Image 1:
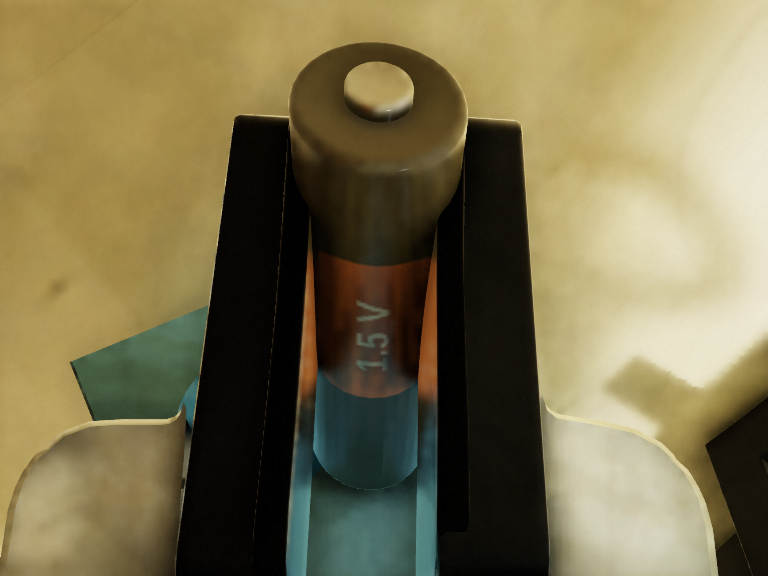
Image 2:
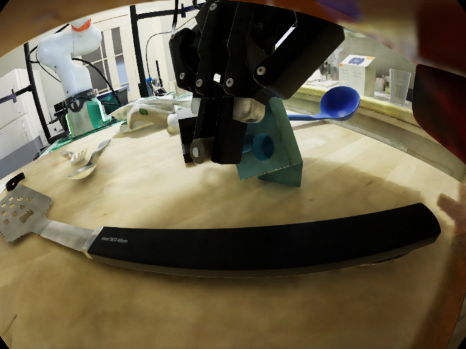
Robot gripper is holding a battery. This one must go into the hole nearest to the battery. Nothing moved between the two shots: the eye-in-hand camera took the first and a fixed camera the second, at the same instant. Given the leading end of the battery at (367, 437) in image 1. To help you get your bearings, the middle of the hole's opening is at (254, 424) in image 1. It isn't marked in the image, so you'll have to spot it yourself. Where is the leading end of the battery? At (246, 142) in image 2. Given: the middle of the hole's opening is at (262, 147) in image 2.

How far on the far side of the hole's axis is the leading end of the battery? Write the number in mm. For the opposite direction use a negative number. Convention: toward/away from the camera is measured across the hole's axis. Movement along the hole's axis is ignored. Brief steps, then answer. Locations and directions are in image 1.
Image 1: leading end at (367, 437), hole at (254, 424)
Image 2: leading end at (246, 142), hole at (262, 147)
Let g be the gap along the axis, d the offset away from image 1's camera, and s the offset to the right in image 1
s ≈ 13.1 mm
In image 1 it looks -4.1 mm out along the axis: 0.43 g + 0.89 d - 0.13 s = -4.1
In image 2 it looks -4.2 mm across the axis (down is positive): 0.99 d - 0.1 s = -4.2
Solving: g = 0.5 mm, d = -2.9 mm
=> -2.9
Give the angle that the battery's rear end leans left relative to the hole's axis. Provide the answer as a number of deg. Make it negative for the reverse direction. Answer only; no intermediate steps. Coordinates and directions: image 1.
-1
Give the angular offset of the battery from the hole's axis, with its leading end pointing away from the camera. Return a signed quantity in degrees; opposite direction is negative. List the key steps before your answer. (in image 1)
If it were straight, the battery would be seen about 24° from end-on
It's seen about 28° from end-on
Its rear end leans 28 - 24 = 4° farther from the camera, so its leading end points closer to the camera
=> -4
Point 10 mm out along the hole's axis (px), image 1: (247, 385)
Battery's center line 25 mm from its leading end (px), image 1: (378, 311)
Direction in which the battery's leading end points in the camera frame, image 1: [-0.05, 0.61, 0.79]
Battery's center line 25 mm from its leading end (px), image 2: (224, 144)
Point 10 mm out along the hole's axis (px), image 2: (254, 147)
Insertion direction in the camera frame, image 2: [0.62, -0.13, 0.78]
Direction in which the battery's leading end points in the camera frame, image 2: [0.63, -0.20, 0.75]
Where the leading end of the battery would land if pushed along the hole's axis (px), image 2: (247, 142)
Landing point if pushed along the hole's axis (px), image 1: (367, 439)
